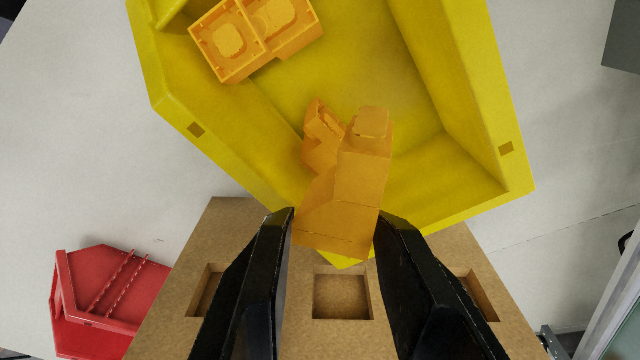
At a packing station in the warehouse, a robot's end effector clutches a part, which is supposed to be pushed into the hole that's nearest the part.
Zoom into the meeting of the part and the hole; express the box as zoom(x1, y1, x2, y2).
zoom(130, 10, 470, 350)
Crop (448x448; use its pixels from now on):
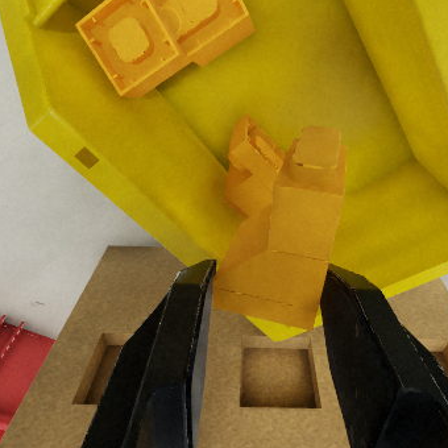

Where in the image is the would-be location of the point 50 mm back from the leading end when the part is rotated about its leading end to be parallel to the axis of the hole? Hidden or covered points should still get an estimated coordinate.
[282, 141]

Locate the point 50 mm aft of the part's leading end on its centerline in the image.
[286, 140]

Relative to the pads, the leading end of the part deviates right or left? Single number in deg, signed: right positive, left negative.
1

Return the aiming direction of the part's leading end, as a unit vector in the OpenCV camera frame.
[-0.03, 0.81, 0.59]

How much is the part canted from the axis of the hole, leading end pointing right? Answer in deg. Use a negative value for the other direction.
-1

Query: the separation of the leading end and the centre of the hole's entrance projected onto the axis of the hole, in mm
69.2 mm

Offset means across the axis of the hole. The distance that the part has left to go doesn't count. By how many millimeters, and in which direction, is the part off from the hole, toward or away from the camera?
10.0 mm toward the camera

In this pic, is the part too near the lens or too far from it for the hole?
Too near

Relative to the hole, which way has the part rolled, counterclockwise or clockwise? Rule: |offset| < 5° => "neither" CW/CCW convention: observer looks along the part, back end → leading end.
clockwise

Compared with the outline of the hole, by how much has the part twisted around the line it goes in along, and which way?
Clockwise, 14°.

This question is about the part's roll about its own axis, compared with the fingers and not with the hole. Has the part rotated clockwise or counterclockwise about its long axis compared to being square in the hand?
clockwise

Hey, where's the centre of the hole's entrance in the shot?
[277, 368]

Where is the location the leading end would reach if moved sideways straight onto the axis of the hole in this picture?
[290, 264]

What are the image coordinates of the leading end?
[271, 283]

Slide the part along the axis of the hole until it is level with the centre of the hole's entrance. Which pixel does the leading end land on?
[263, 387]

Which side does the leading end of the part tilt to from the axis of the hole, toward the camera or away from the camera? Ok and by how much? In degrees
toward, 1°
